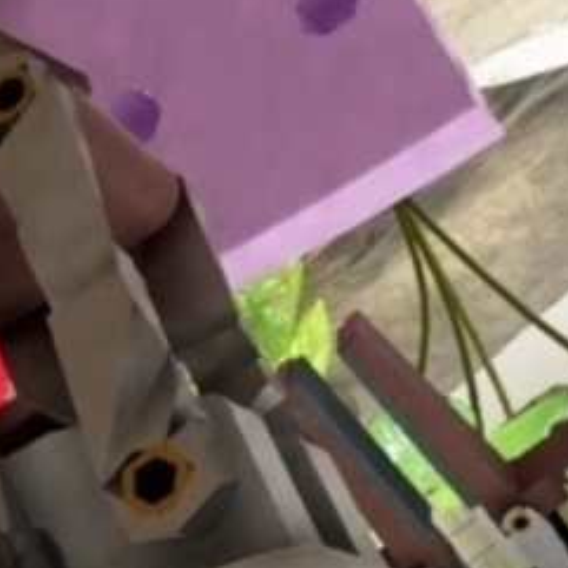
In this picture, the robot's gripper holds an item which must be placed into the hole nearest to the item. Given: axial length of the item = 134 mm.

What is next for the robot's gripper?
Swing the item's back end 4° away from the camera, pivoting on its leading end. Then slide it straight in.
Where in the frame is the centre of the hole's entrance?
(129, 121)
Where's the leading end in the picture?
(68, 94)
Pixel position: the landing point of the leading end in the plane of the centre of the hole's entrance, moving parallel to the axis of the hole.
(128, 122)
